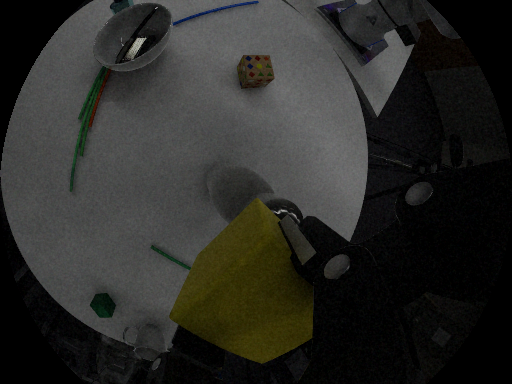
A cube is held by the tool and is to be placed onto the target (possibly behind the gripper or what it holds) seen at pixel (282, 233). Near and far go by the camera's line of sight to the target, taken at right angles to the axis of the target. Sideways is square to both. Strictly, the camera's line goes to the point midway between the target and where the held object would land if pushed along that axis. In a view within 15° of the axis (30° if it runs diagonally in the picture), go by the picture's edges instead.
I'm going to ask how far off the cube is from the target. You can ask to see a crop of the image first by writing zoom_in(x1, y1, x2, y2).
zoom_in(150, 154, 380, 384)
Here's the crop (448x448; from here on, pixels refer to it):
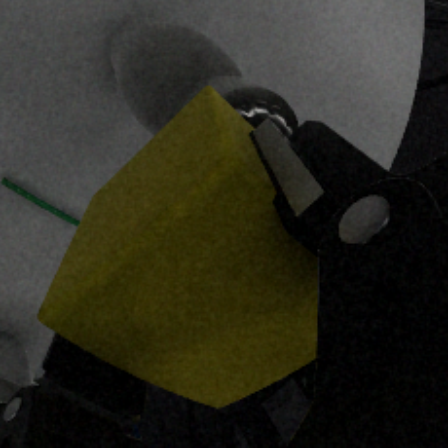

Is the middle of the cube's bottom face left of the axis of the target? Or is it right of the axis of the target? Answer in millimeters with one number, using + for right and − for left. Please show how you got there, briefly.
Leading end at (206, 198), target at (257, 155)
Gap along the axis ≈ 10.1 mm
Pushed straight on, it lands at (196, 182)
Its miss has a component of 63.3 px left
Scale that way ≈ 3.06 px/mm
Offset = 63.3 / 3.06 = 20.7 mm
Answer: -20.7

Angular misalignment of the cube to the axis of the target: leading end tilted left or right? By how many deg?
10° right

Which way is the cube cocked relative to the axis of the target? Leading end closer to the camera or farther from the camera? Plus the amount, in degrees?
11° farther
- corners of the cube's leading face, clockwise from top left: (91, 196), (207, 82), (318, 190), (206, 282)
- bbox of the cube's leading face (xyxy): [91, 82, 318, 282]
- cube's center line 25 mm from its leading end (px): (213, 249)
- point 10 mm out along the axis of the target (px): (271, 168)
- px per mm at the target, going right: 3.0
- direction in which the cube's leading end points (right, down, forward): [-0.06, -0.16, 0.99]
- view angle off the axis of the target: 37°
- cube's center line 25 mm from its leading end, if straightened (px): (240, 249)
